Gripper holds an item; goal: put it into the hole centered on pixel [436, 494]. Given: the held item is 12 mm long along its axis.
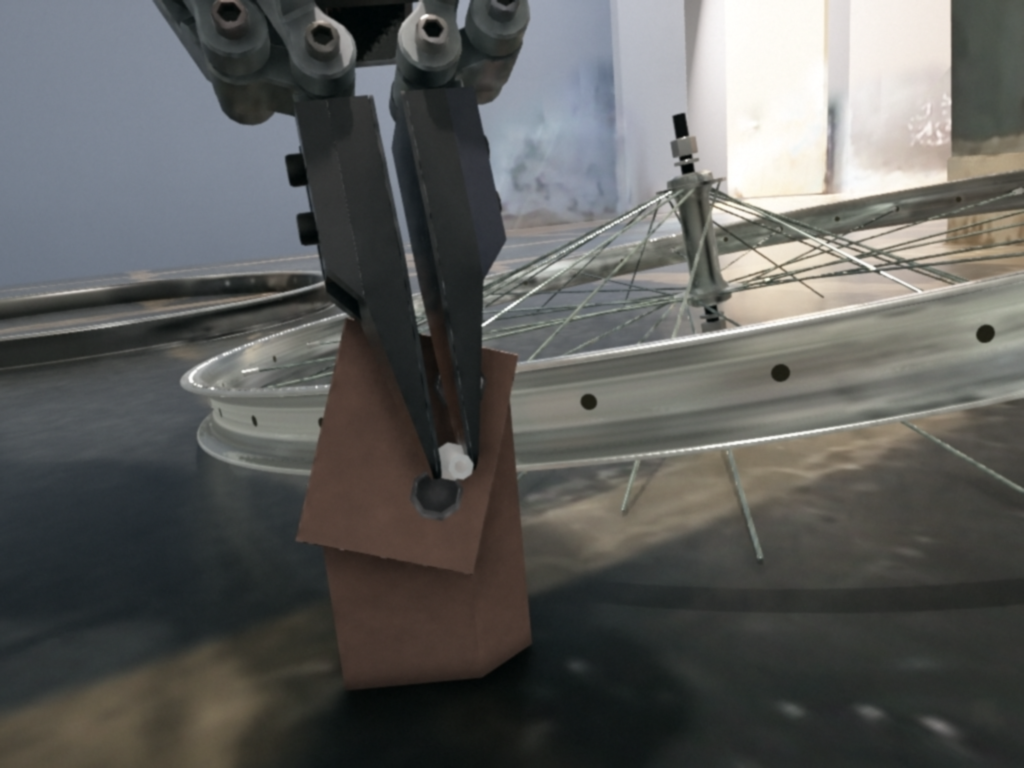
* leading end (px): x=449, y=460
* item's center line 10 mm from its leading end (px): x=458, y=465
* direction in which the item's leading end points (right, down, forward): [-0.22, 0.03, 0.98]
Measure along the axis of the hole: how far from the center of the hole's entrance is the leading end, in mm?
Can't tell exactly when looking along the axis: about 12 to 28 mm. A side view would settle it.
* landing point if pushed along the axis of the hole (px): x=448, y=454
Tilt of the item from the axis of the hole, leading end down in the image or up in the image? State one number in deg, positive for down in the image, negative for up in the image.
-1
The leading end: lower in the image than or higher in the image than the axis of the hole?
higher
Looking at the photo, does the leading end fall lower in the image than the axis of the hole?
no
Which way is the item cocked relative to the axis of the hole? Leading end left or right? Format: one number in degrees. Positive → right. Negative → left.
-7
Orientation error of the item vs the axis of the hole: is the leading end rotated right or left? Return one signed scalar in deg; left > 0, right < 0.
+7
